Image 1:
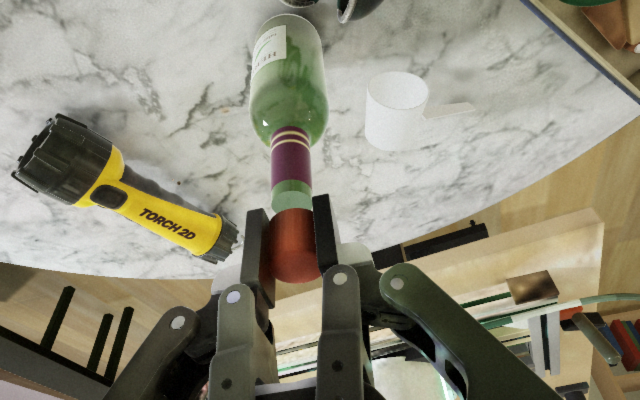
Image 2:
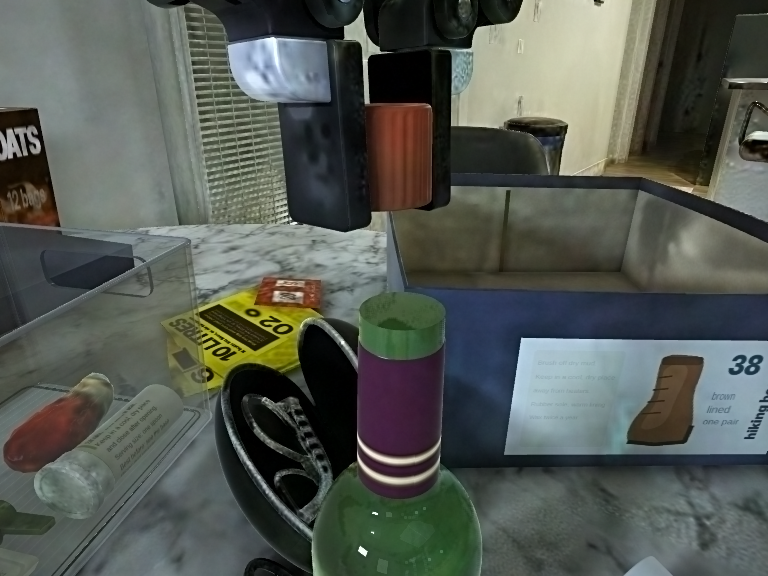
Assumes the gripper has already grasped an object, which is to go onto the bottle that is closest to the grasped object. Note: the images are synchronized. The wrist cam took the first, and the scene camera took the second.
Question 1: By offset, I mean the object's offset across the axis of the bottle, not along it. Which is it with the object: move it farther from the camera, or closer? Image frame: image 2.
Move it closer to the camera, 11 mm.
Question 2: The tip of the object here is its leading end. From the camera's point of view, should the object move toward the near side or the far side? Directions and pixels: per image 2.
Toward the near side.
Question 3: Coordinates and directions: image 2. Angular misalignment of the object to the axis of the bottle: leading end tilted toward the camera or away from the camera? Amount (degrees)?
toward, 3 degrees
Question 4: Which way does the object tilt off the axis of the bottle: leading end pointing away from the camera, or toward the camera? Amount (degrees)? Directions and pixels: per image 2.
toward, 3 degrees
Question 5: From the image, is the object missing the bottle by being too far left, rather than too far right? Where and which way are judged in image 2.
Yes
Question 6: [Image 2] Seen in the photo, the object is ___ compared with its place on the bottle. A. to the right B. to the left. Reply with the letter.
B
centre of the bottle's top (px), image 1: [292, 205]
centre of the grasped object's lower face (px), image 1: [296, 226]
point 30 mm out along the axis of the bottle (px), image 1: [293, 255]
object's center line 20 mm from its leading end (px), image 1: [297, 264]
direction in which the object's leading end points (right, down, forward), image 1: [-0.07, -0.70, 0.71]
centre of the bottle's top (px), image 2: [402, 309]
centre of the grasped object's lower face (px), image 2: [381, 201]
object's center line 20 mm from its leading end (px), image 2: [379, 113]
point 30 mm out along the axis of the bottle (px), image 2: [405, 183]
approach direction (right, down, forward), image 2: [-0.01, 0.92, 0.40]
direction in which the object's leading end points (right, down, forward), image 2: [0.02, 0.94, 0.35]
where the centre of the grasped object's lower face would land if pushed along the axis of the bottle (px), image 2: [381, 290]
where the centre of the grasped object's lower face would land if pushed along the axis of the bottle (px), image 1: [294, 187]
